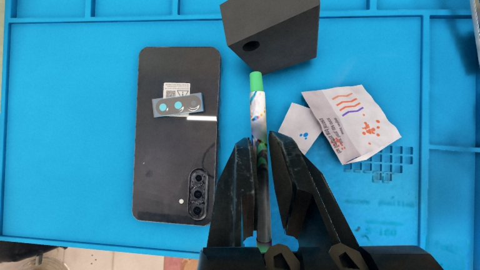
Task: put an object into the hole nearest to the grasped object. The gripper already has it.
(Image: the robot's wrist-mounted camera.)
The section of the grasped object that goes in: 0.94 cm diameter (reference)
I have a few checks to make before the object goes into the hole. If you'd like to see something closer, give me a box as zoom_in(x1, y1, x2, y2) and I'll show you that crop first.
zoom_in(200, 20, 330, 150)
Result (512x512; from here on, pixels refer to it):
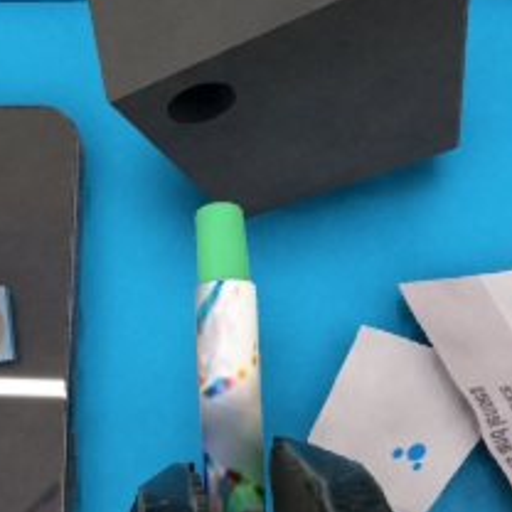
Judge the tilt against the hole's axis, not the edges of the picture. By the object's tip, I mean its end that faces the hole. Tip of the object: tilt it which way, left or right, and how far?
8.3° to the left
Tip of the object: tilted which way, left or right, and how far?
8.3° to the right
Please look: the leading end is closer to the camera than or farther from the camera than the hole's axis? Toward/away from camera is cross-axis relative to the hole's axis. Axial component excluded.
Farther
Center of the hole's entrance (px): (201, 104)
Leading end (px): (219, 209)
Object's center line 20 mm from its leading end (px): (224, 339)
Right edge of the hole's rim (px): (236, 94)
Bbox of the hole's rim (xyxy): [166, 82, 235, 123]
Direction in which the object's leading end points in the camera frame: [-0.04, -1.00, 0.01]
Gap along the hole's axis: 15.6 mm
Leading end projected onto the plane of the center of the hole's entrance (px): (200, 110)
